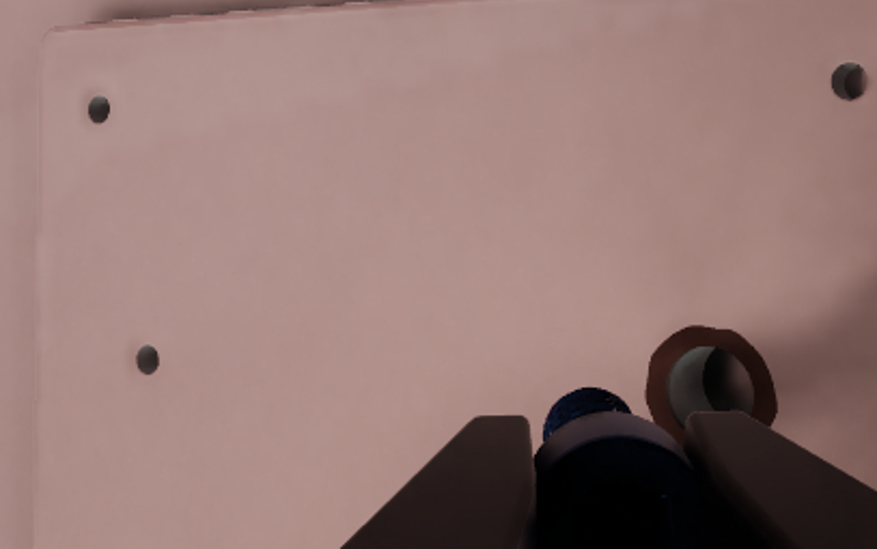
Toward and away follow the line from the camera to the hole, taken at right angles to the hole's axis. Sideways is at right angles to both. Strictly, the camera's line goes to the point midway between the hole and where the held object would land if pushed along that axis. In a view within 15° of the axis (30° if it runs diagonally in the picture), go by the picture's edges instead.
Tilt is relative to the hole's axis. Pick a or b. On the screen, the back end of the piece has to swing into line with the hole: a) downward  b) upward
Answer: b

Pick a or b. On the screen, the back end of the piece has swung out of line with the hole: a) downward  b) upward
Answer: a

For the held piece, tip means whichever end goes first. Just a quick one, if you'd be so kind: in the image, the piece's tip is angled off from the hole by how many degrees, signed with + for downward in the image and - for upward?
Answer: -14°

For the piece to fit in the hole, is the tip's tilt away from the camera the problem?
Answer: Yes

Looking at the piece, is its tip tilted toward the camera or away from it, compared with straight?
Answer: away

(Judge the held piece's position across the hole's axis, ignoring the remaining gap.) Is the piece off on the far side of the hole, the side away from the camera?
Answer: Yes

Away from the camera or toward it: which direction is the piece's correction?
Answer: Toward the camera.
